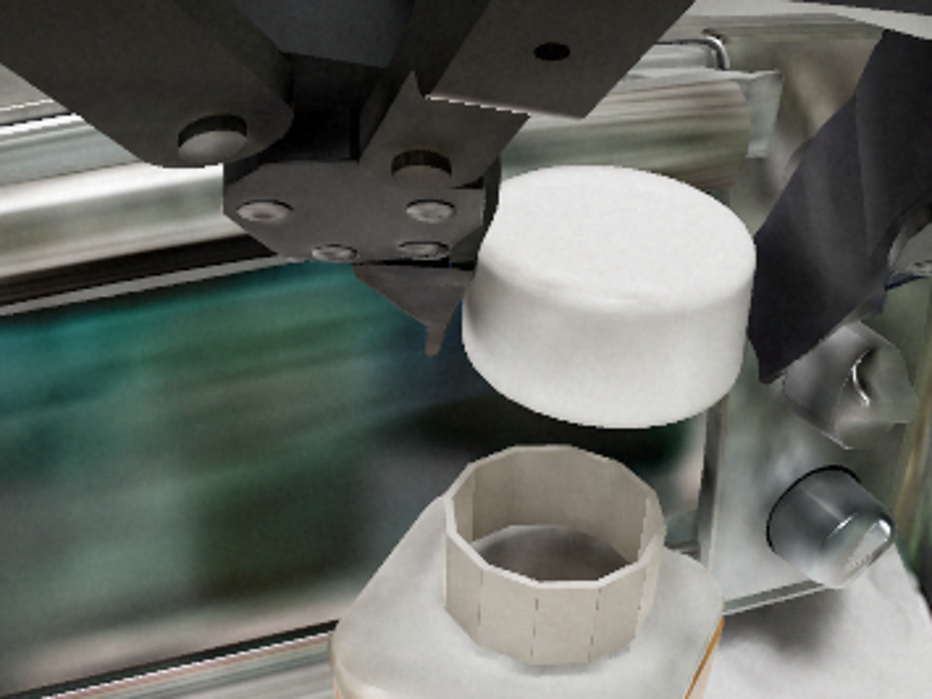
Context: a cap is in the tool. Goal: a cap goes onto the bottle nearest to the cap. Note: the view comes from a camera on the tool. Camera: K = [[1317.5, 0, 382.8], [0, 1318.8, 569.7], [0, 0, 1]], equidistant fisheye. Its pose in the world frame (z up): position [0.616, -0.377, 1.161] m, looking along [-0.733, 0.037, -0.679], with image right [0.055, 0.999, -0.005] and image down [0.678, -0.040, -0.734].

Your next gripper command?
Shift the cap 4.5 mm to the left and 1.7 mm toward the viewer. Then guide it straight on.

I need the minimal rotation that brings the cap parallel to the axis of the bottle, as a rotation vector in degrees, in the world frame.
[0, -1, 0]

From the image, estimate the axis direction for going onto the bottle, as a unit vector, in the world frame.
[0.00, 0.00, -1.00]

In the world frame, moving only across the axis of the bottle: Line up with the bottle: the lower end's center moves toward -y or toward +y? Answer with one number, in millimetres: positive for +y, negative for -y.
-4.8
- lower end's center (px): x=601, y=347
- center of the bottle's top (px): x=554, y=513
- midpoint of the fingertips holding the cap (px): x=599, y=305
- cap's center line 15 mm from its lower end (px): x=612, y=260
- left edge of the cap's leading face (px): x=461, y=331
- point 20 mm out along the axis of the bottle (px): x=565, y=414
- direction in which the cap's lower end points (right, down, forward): [0.00, 0.73, 0.69]
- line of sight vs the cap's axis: 57.0 deg
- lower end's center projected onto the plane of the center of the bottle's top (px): x=582, y=509
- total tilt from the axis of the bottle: 0.8 deg
